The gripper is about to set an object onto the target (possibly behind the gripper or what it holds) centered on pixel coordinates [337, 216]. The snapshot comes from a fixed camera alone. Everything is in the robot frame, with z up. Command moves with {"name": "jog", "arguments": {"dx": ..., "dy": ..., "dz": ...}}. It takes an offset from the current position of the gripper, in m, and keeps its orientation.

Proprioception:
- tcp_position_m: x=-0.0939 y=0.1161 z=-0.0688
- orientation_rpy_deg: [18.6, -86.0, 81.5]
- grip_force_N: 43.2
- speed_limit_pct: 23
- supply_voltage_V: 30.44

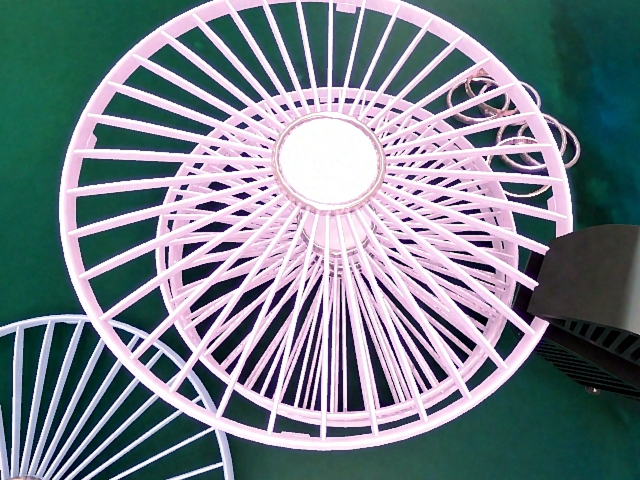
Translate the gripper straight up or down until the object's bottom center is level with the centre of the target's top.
{"name": "jog", "arguments": {"dx": 0.0000, "dy": 0.0000, "dz": -0.0332}}
